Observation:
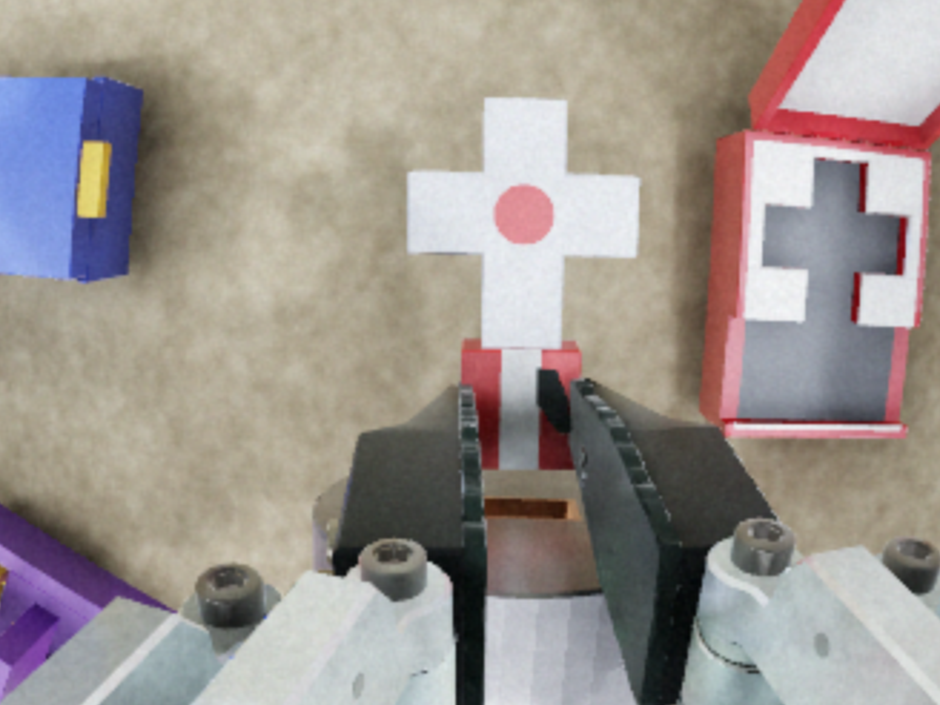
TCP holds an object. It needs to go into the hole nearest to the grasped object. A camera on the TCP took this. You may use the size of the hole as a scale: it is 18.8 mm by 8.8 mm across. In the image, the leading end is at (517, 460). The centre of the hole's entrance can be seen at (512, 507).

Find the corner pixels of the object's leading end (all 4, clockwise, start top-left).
(461, 451), (570, 452), (576, 470), (460, 469)
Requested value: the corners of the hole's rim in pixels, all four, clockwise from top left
(455, 496), (567, 500), (573, 518), (454, 514)
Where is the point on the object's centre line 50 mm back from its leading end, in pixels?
(524, 139)
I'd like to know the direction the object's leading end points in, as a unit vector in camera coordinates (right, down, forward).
[-0.01, 0.97, 0.24]
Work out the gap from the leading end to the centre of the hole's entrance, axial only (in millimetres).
8 mm
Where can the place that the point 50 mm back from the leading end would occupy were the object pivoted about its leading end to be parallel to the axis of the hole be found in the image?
(531, 141)
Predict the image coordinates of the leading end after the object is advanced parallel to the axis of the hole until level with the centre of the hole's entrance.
(514, 508)
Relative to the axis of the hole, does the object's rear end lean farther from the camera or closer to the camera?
closer
